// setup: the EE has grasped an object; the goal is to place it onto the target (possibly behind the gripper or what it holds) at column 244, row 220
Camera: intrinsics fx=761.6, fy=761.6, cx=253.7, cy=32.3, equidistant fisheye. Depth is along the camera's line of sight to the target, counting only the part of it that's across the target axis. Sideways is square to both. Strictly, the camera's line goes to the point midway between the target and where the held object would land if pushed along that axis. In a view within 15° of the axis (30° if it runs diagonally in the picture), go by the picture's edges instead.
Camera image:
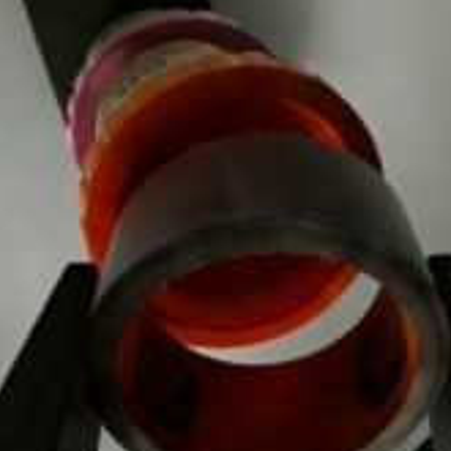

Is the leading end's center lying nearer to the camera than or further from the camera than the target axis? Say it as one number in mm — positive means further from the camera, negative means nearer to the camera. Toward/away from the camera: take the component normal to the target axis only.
4.9
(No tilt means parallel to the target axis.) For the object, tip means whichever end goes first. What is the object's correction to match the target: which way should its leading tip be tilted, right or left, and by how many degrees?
Left, 15 degrees
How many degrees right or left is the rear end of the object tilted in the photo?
15° left.
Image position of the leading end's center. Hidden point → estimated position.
(262, 270)
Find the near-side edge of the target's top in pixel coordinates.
(163, 92)
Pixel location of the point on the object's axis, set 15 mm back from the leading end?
(266, 329)
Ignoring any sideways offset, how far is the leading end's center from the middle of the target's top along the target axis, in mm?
7.3 mm
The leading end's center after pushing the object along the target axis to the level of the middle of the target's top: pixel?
(249, 249)
